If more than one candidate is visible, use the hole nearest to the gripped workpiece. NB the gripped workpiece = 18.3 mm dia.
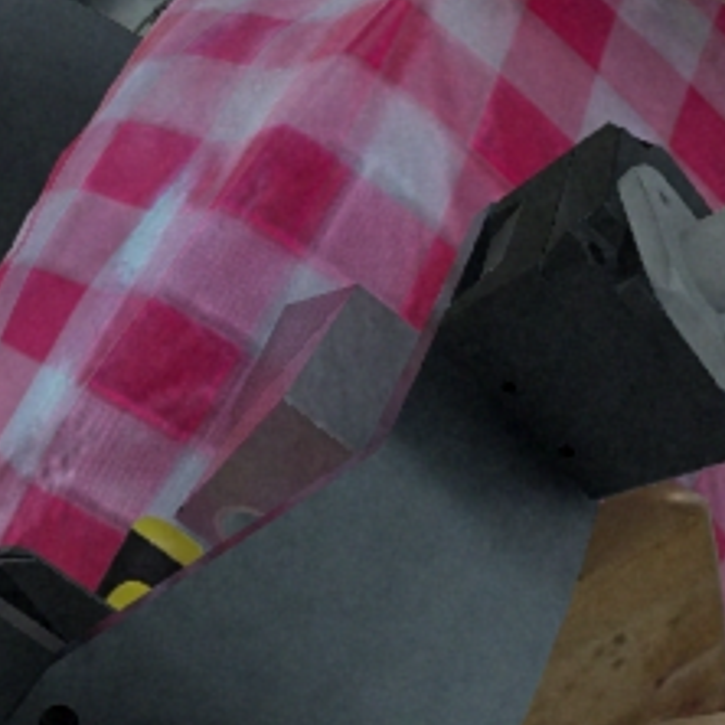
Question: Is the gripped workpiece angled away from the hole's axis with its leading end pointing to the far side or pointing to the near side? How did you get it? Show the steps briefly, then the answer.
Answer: If it were straight, the gripped workpiece would be seen about 65° from end-on
It's seen about 88° from end-on
Its tail end leans 88 - 65 = 23° to the far side, so its leading end points to the near side
Final answer: near side
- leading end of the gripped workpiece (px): [181, 532]
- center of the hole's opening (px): [262, 544]
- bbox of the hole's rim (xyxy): [222, 512, 304, 574]
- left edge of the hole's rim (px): [223, 518]
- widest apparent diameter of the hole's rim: 93 px
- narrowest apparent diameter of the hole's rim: 43 px
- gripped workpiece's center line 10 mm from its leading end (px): [153, 570]
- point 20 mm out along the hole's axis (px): [216, 618]
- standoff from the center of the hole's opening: 8.0 mm
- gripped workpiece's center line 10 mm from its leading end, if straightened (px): [156, 568]
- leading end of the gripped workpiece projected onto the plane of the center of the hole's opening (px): [200, 504]
